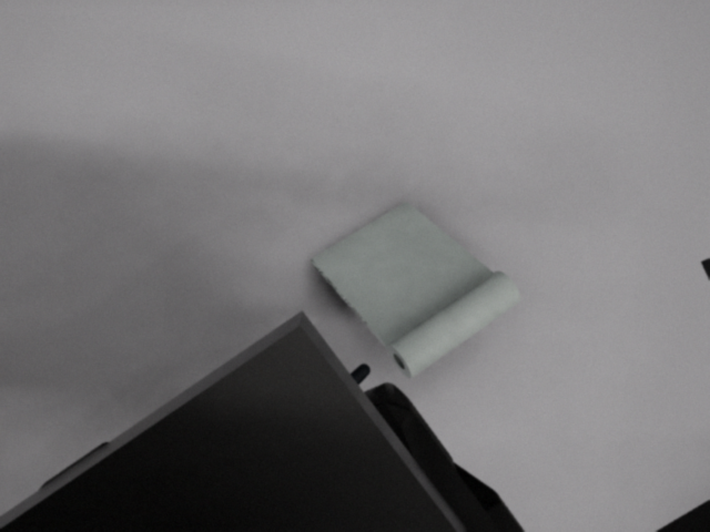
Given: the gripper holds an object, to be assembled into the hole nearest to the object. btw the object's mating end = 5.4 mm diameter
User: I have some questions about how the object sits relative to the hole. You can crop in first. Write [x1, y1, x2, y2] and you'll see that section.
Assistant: [320, 290, 440, 410]
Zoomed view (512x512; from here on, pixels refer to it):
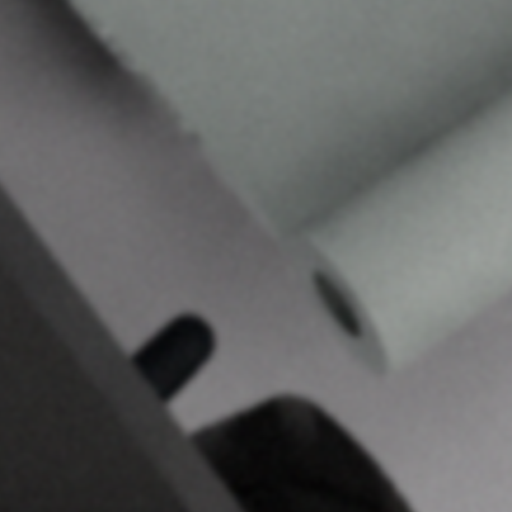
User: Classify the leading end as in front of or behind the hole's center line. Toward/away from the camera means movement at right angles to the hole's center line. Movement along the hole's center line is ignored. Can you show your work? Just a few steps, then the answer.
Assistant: Leading end at (206,323), hole at (336,304)
Gap along the axis ≈ 10.3 mm
Pushed straight in, it lands at (316,248)
Its miss has a component of 14.9 px toward the viewer
Scale that way ≈ 3.19 px/mm
Offset = 14.9 / 3.19 = 4.7 mm
Final answer: in front
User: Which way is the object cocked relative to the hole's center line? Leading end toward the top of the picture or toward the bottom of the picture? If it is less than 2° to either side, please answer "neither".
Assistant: up
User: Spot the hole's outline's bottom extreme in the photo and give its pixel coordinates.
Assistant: (358,337)
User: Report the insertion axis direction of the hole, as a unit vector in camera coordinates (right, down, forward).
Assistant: [0.82, -0.51, 0.27]
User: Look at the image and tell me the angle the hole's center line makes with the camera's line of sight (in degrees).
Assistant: 76
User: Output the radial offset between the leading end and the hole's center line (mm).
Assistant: 6.3
